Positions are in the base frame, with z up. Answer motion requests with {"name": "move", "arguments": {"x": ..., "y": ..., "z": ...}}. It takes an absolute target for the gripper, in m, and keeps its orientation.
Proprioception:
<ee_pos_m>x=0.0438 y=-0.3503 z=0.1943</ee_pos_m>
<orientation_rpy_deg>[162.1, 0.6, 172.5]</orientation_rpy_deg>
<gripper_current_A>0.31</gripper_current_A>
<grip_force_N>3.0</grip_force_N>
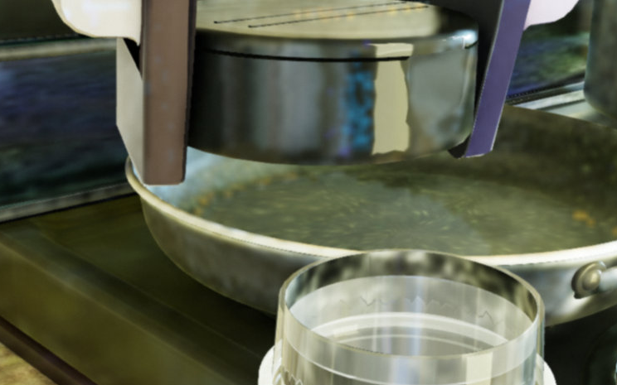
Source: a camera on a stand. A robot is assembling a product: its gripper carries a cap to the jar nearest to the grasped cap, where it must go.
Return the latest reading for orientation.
[162.1, 0.6, 172.5]
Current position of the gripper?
x=0.0438 y=-0.3503 z=0.1943
